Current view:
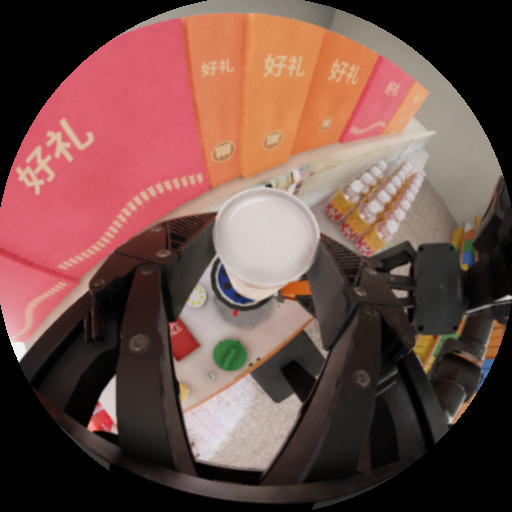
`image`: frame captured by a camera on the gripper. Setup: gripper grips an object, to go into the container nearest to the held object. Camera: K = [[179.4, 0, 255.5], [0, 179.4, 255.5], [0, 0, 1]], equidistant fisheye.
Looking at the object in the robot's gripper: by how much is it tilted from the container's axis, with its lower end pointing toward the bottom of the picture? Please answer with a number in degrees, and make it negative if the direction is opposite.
0
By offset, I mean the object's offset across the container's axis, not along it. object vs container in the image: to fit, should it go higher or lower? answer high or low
low
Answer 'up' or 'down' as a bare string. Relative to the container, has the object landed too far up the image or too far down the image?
up
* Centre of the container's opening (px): (244, 276)
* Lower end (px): (256, 272)
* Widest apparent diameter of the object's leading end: 55 px
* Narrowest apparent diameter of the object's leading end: 53 px
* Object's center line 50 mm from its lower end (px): (259, 259)
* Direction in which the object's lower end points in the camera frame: [-0.06, 0.31, 0.95]
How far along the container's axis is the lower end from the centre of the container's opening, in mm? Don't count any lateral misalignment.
Hard to tell from nearly end-on: roughly 1 to 23 mm. A look from the side would settle it.
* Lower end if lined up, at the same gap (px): (244, 275)
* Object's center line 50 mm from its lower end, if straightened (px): (260, 259)
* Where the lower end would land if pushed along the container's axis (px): (255, 273)
